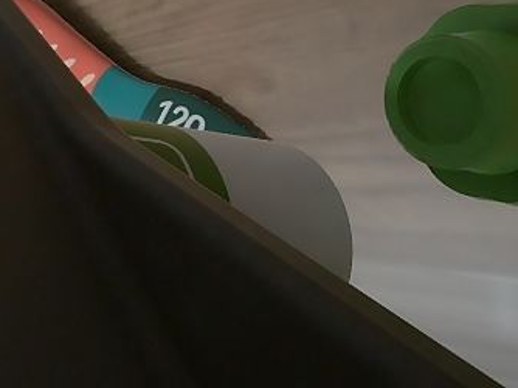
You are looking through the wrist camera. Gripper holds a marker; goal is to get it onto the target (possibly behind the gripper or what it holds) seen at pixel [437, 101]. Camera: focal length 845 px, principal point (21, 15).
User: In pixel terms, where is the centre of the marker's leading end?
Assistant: (269, 241)

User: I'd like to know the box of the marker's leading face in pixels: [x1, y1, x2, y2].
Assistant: [197, 141, 357, 347]

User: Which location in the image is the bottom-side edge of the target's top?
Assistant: (449, 171)

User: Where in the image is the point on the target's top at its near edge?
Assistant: (505, 91)

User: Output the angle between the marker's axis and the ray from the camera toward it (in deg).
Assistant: 40°

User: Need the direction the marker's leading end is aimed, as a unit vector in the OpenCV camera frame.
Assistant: [0.82, 0.18, 0.54]

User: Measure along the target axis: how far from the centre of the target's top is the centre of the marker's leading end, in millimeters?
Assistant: 5.1 mm

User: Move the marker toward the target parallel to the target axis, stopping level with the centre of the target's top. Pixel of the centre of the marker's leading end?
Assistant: (309, 236)

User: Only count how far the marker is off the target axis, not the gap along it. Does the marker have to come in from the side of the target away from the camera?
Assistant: Yes

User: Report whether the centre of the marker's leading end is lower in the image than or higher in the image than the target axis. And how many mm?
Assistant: Lower, 10.4 mm

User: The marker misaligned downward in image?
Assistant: Yes

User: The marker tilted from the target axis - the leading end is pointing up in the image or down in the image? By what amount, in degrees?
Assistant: Down, 7°

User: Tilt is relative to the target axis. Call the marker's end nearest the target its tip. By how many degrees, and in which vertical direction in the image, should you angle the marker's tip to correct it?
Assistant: 7° up

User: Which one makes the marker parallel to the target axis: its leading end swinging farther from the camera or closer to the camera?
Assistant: Closer
